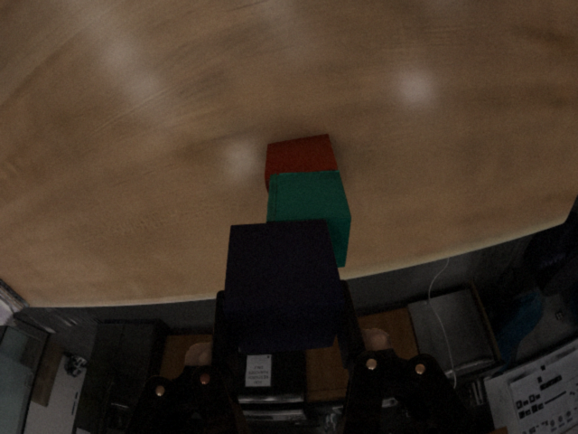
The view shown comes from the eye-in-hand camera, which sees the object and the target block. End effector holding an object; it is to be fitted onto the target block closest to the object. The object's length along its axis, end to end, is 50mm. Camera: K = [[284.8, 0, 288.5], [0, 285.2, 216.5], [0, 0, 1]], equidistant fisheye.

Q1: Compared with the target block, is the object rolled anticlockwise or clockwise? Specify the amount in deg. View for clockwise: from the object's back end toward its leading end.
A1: clockwise, 2.8°
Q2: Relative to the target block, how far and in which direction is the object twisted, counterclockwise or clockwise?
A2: It's twisted 2.8° clockwise.
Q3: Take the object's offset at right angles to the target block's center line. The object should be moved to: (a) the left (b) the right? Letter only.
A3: b
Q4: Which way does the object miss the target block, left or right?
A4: left
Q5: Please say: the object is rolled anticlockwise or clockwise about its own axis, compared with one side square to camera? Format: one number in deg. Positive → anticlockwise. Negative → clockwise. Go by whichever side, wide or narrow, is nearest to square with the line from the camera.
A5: 0.0
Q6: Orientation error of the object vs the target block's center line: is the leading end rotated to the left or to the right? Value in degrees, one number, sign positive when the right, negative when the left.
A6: -3.4
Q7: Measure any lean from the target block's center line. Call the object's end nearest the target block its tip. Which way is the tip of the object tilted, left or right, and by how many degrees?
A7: Left, 3.4 degrees
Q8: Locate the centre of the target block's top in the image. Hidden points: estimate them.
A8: (309, 247)
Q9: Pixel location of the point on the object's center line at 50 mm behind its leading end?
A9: (285, 333)
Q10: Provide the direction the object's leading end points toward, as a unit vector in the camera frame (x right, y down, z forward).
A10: [-0.07, -0.67, 0.74]
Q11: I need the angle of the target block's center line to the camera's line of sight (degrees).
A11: 48.7°
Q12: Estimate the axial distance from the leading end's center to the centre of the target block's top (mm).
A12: 4.0 mm
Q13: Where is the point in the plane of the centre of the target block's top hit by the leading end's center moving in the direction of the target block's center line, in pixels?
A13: (280, 248)
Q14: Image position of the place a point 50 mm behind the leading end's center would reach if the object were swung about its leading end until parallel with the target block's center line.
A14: (279, 333)
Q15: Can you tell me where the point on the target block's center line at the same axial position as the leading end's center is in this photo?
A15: (309, 252)
